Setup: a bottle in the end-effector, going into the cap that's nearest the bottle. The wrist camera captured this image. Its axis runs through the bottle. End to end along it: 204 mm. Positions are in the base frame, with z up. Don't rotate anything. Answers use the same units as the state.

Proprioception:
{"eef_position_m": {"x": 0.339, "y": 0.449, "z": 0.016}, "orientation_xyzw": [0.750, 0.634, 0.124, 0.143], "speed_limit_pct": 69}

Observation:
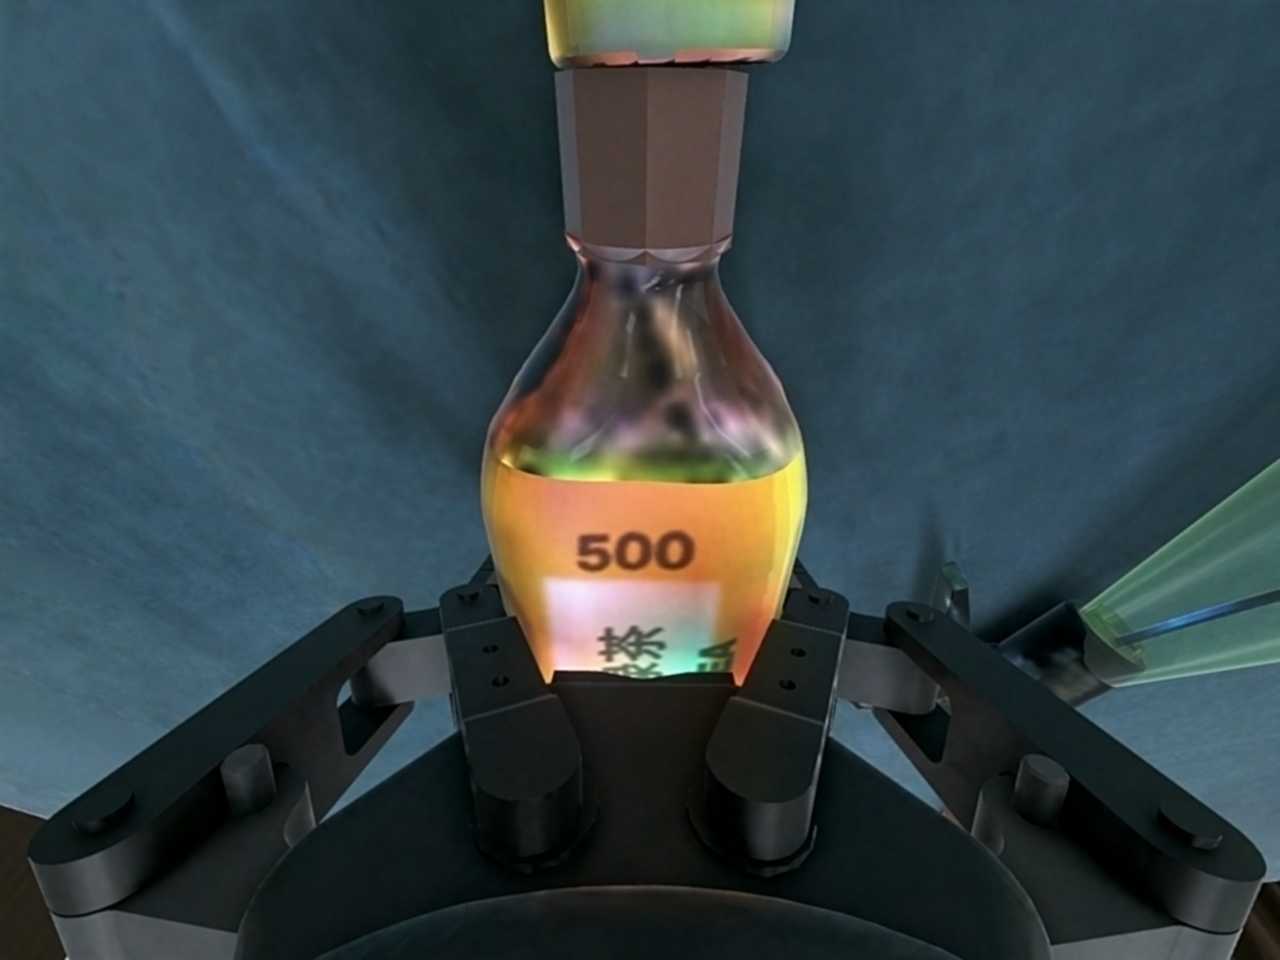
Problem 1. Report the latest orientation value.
[0.750, 0.634, 0.124, 0.143]
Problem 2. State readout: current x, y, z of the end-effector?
{"x": 0.339, "y": 0.449, "z": 0.016}
